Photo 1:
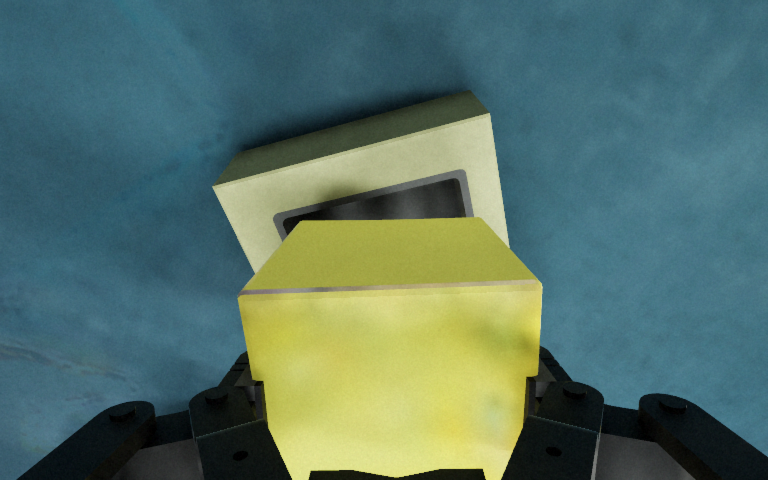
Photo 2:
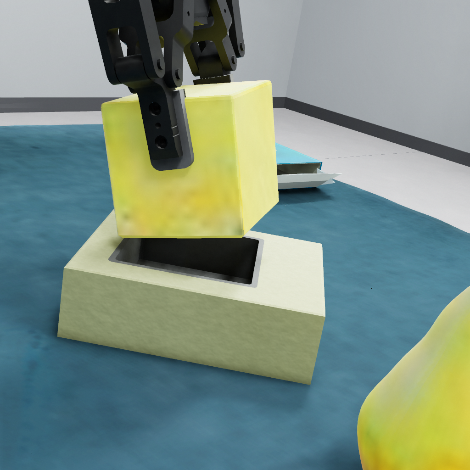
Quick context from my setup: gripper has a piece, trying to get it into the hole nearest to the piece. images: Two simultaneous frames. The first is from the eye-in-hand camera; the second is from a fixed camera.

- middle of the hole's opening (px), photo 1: (390,270)
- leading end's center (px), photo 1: (392,302)
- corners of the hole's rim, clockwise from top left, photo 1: (280,219), (458,175), (485,315), (335,347)
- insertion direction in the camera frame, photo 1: [-0.02, -0.50, 0.86]
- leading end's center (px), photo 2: (202,220)
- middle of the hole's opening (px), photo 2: (192,249)
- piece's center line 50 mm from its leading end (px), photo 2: (192,130)
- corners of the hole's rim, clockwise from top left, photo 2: (143,218), (259,240), (251,285), (114,259)
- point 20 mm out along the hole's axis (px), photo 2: (197,215)
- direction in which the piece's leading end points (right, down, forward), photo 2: [0.09, 0.96, 0.27]
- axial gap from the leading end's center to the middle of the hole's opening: 0.0179 m
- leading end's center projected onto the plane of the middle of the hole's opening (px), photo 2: (197,250)
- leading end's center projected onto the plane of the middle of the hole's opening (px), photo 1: (390,276)
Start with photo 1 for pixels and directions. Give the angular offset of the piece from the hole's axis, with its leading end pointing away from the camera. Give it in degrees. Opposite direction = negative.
14.9
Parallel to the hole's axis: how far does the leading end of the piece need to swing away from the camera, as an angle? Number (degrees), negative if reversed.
-14.9
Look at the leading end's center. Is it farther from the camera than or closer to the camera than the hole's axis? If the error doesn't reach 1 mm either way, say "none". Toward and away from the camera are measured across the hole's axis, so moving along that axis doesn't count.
farther
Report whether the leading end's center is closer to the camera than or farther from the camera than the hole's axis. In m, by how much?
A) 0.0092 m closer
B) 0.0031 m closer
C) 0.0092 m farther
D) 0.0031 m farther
D
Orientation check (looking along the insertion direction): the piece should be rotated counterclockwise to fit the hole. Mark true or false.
True
